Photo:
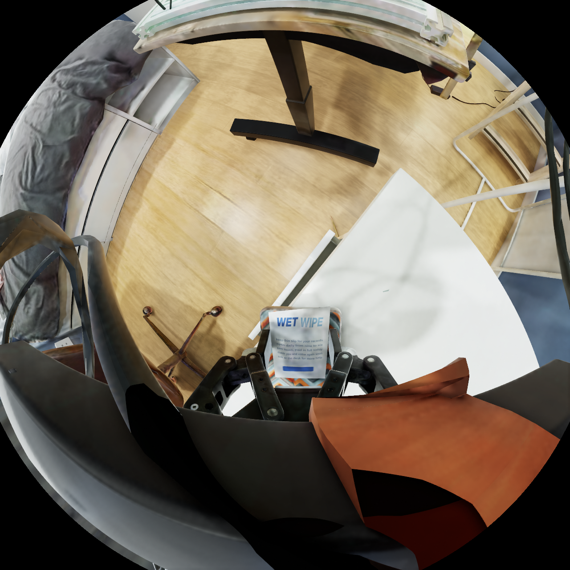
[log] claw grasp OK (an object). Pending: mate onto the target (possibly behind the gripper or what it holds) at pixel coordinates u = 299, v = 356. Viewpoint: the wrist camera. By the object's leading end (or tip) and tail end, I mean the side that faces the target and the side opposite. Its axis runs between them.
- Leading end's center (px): (299, 347)
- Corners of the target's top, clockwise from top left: (258, 308), (342, 310), (335, 396), (265, 391)
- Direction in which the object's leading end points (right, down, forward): [0.11, -0.37, 0.92]
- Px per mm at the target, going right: 1.0
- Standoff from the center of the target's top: 10.1 mm
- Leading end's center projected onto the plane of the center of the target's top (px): (300, 342)

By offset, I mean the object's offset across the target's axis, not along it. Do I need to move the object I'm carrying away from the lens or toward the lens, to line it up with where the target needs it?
I need to move it away from the lens.

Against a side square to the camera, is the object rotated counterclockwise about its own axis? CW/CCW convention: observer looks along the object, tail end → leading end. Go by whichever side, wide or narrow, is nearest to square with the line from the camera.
Yes

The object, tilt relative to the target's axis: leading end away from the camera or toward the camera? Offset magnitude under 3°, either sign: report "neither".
Toward

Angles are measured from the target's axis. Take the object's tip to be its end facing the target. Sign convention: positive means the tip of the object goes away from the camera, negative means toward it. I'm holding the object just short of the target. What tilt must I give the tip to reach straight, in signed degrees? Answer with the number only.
9

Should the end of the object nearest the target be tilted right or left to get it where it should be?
right

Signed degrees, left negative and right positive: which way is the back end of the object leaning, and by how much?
+6°
